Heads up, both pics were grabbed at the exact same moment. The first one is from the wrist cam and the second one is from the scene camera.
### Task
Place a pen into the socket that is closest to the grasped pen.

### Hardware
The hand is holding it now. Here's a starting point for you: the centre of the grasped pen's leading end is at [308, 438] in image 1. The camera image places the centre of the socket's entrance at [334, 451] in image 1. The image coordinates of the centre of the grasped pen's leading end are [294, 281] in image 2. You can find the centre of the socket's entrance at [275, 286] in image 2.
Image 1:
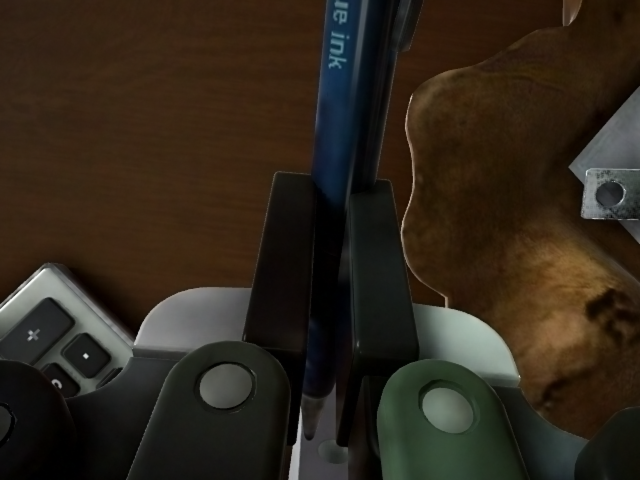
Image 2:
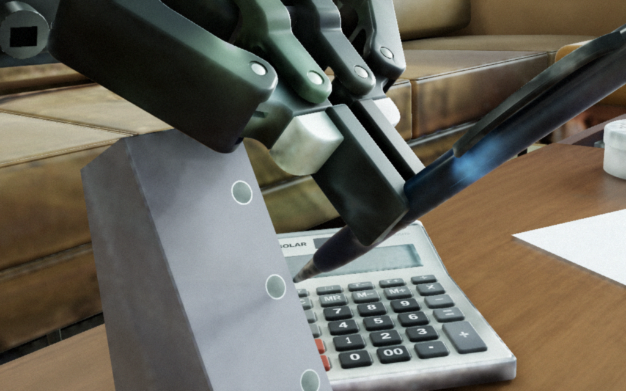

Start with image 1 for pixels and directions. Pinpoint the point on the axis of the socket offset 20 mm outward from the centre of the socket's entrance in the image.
[345, 377]
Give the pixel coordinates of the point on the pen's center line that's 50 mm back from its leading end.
[332, 256]
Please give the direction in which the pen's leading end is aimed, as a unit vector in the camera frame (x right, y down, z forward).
[-0.10, 0.86, 0.50]
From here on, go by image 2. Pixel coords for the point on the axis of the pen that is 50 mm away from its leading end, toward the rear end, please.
[384, 218]
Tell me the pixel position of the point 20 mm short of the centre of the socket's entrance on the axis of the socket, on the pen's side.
[312, 276]
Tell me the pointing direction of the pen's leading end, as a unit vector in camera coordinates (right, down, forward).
[-0.55, 0.46, 0.70]
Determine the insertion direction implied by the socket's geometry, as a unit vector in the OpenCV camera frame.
[-0.63, 0.26, 0.73]
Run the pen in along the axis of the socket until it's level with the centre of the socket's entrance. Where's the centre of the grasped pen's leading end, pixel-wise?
[289, 282]
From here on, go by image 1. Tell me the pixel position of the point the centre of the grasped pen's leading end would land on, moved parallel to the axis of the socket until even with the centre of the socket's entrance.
[307, 447]
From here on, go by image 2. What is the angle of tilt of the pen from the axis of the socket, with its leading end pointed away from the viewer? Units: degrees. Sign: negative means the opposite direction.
1
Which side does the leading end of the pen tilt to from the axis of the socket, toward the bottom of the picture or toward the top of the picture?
down
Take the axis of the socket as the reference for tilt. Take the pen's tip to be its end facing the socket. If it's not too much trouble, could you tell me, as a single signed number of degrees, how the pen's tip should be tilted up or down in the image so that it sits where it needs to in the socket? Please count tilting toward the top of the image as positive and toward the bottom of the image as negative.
+12°
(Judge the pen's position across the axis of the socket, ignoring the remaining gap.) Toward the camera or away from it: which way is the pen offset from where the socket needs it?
Away
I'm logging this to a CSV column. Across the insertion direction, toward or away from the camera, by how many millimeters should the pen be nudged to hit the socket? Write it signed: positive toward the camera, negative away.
6.4
